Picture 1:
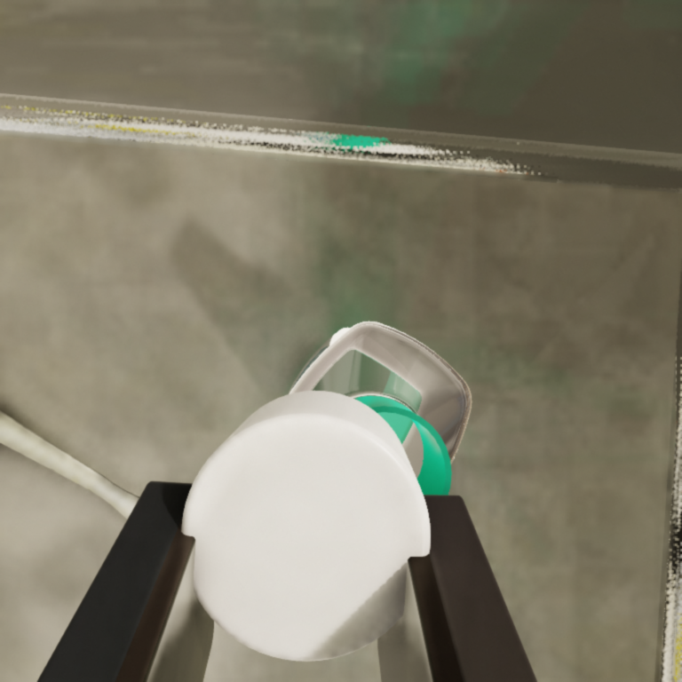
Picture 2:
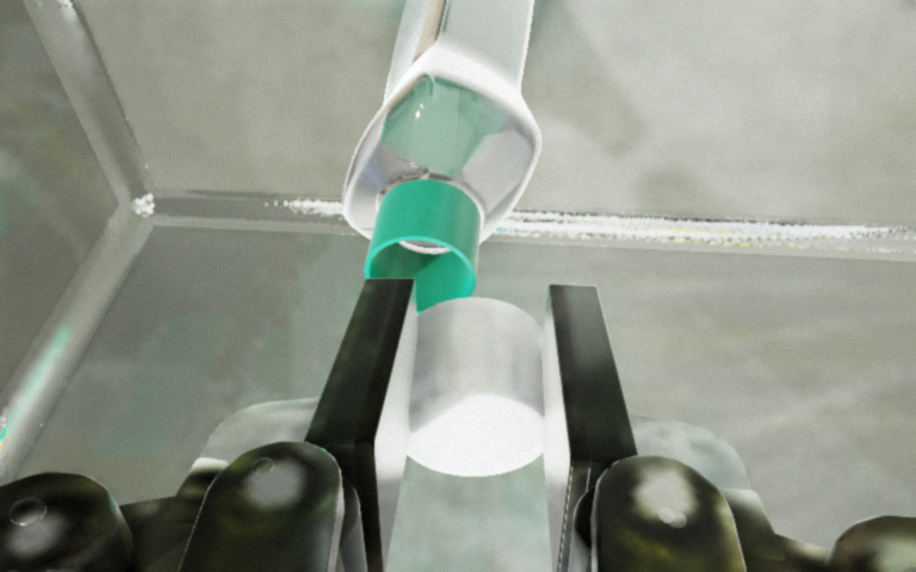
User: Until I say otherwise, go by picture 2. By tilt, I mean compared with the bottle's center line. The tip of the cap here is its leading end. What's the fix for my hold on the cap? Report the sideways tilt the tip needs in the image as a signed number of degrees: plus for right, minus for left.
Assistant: 4°
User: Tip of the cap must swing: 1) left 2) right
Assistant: 2
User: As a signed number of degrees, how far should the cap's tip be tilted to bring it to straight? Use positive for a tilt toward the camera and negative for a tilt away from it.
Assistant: +2°
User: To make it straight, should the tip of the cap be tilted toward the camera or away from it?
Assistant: The tip should be tilted 2° toward the camera.
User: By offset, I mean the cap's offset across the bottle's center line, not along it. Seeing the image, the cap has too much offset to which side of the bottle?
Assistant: The right
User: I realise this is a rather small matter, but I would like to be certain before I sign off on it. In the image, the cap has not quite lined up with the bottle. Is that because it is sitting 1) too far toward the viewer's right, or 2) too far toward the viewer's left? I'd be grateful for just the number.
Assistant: 1
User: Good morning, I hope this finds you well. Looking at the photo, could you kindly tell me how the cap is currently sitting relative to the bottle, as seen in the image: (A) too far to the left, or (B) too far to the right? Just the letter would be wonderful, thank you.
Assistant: B
